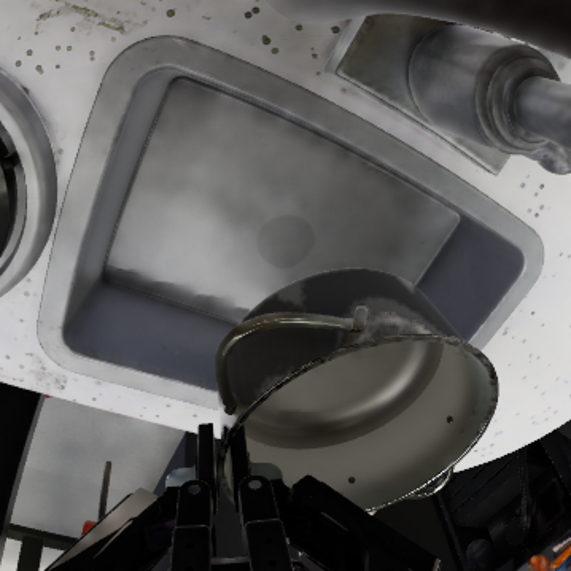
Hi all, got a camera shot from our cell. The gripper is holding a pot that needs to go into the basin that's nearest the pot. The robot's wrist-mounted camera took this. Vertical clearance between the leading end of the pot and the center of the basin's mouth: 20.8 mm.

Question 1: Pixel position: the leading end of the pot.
(327, 356)

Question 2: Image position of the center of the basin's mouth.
(303, 295)

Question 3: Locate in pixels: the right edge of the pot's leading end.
(419, 322)

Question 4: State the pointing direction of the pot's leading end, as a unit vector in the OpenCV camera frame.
[-0.19, -0.71, 0.68]

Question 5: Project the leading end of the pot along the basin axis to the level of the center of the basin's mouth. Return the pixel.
(320, 332)

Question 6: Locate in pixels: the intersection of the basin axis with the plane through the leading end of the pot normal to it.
(310, 318)

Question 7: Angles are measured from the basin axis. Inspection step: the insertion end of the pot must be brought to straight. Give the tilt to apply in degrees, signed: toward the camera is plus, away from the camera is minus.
-5°

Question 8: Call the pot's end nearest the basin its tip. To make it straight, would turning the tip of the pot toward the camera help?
No

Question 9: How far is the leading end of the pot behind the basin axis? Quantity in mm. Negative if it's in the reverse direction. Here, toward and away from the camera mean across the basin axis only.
26.3

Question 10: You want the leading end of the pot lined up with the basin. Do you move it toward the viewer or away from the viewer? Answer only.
Toward

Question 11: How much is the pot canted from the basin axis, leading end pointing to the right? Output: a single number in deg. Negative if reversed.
-4

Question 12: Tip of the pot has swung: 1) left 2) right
1
